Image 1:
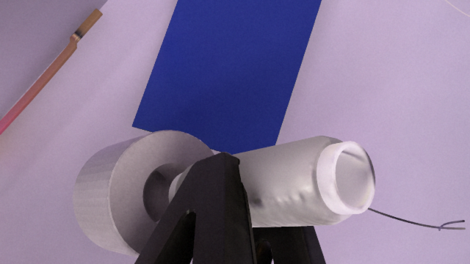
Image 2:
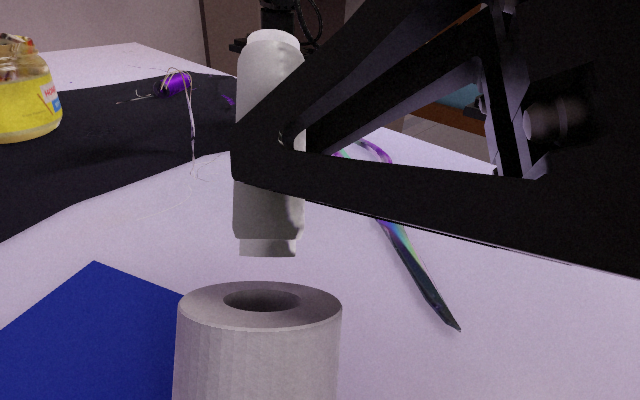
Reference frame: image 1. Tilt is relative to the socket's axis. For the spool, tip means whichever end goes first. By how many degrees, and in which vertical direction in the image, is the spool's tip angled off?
3° down
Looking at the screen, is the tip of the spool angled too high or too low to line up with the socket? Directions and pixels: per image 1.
Too low
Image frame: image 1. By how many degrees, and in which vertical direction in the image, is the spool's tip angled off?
3° down
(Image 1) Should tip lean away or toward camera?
away
